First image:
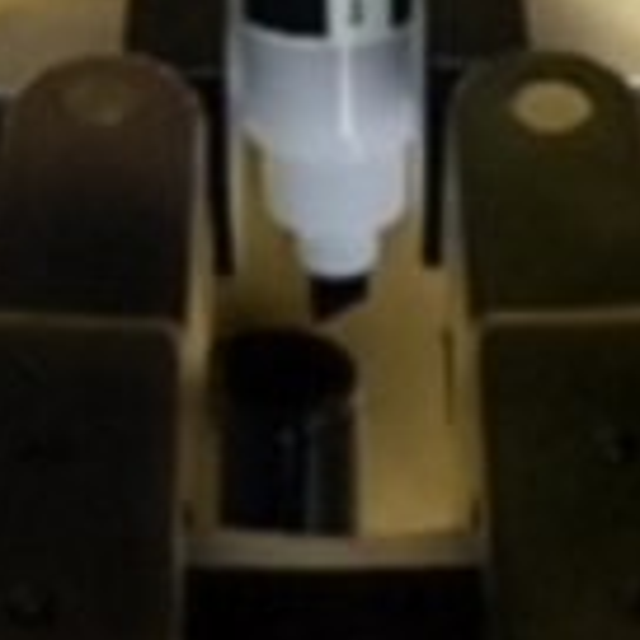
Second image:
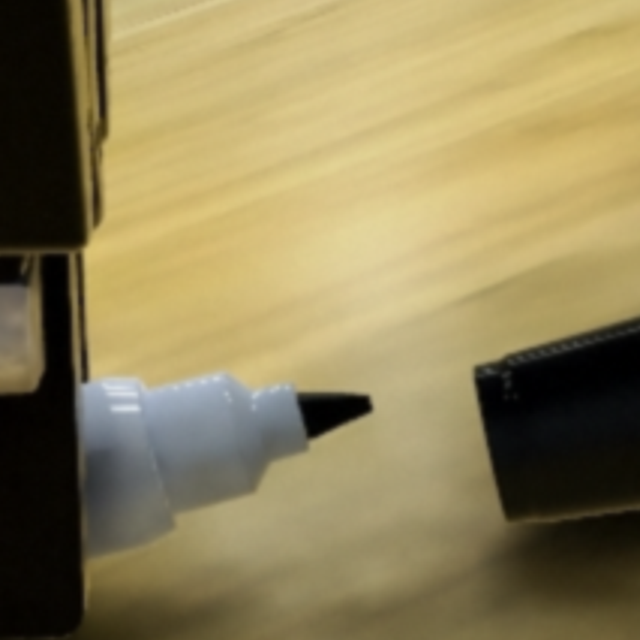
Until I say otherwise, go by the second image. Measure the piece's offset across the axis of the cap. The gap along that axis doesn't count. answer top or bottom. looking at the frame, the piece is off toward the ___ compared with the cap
top
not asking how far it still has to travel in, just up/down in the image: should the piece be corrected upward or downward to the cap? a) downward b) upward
a
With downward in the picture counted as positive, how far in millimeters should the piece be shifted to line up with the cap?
+6.5 mm
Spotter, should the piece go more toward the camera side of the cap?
Yes
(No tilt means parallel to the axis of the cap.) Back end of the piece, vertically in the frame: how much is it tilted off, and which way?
2°, down
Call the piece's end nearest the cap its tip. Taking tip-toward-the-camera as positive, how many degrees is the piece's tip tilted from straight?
-4 degrees
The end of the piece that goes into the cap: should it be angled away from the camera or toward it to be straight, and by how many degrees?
Toward the camera, 4°
